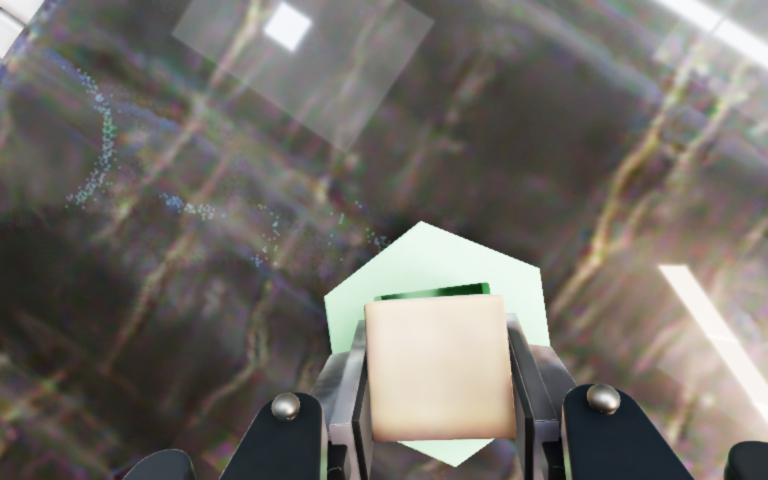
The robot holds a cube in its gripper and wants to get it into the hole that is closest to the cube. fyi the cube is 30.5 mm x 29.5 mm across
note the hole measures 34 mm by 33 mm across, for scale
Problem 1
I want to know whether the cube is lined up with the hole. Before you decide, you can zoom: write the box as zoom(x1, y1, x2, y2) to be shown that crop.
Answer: zoom(320, 240, 560, 480)
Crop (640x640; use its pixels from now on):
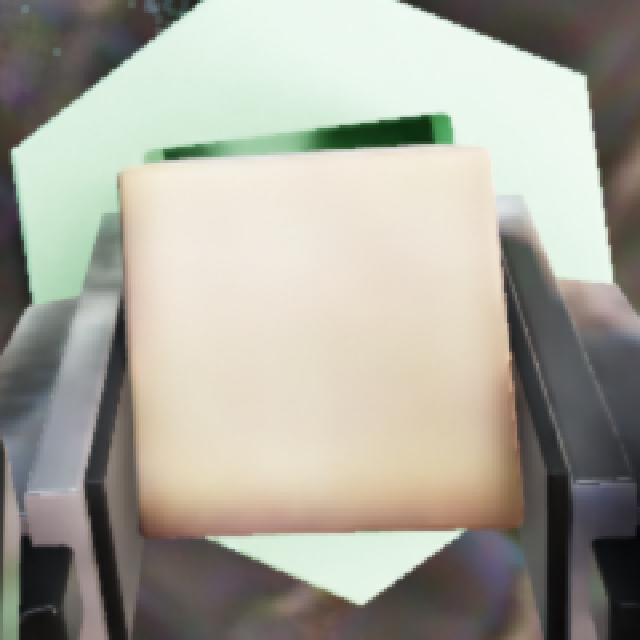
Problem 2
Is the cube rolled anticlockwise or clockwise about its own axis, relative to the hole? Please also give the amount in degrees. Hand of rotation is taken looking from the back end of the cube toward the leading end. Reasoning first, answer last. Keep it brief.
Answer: Across its leading end, its midline runs from [173, 297] to [458, 283]
Matched to the hole, that would run from [174, 306] to [457, 273]
So it's rolled about 4° clockwise
So: 4° clockwise
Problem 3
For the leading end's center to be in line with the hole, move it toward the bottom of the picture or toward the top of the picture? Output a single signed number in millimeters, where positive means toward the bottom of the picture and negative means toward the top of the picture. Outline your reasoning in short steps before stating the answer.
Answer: Leading end at [314, 290], hole at [315, 280]
Gap along the axis ≈ 2.8 mm
Pushed straight in, it lands at [313, 283]
Its miss has a component of 3.2 px toward the bottom of the picture
Scale that way ≈ 9.07 px/mm
Offset = 3.2 / 9.07 = 0.4 mm
So: -0.4
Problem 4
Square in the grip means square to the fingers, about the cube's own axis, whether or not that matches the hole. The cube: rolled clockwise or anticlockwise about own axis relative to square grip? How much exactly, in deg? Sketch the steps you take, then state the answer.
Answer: Across its leading end, its midline runs from [173, 297] to [458, 283]
Square in the fingers, that would run from [173, 295] to [458, 284]
So it's rolled about 0°
So: 0°
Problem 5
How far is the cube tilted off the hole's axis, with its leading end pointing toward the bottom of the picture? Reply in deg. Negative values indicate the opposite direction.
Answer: 8
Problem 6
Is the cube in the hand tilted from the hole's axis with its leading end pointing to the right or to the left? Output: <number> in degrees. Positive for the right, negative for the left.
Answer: 2
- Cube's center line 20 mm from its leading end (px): [314, 317]
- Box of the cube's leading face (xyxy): [164, 143, 471, 437]
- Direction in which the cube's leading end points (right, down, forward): [0.12, 0.11, 0.99]
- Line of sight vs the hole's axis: 15°
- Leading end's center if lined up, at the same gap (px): [315, 286]
